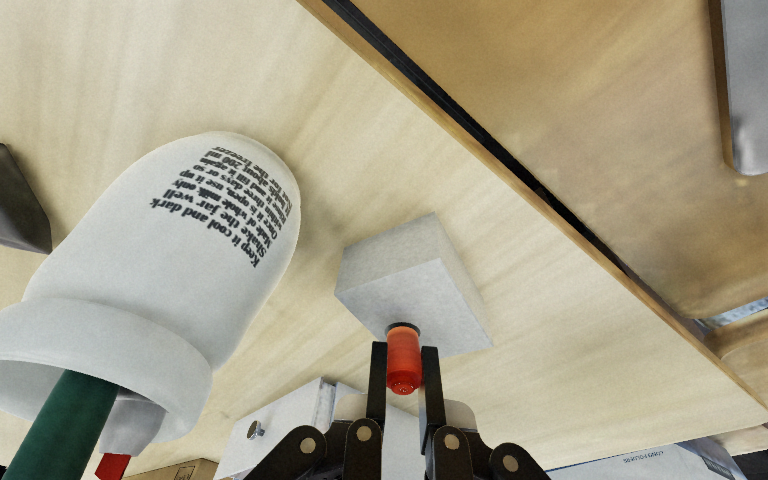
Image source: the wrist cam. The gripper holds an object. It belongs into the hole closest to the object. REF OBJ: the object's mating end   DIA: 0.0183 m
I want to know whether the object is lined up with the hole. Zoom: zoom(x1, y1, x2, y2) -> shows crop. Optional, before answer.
zoom(310, 280, 470, 440)
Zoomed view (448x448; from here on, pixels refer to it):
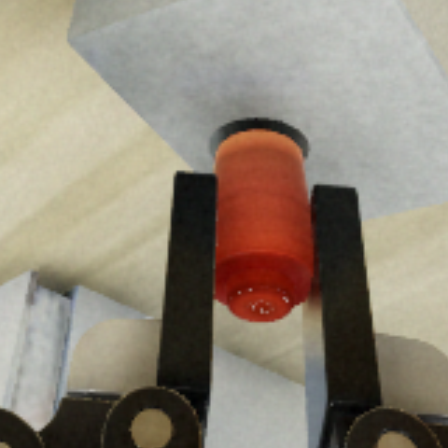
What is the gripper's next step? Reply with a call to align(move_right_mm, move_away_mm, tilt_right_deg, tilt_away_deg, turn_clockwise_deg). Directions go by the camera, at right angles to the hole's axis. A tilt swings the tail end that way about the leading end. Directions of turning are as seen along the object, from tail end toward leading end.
align(-0.1, 5.9, -1, 4, 0)
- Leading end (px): (258, 156)
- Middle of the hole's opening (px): (258, 148)
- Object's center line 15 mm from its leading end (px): (259, 231)
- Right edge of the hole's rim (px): (309, 149)
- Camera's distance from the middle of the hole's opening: 17.8 cm
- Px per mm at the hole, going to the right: 5.3
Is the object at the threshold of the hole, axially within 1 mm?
No
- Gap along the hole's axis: 5.6 mm
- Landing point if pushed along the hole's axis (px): (259, 129)
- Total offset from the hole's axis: 5.9 mm
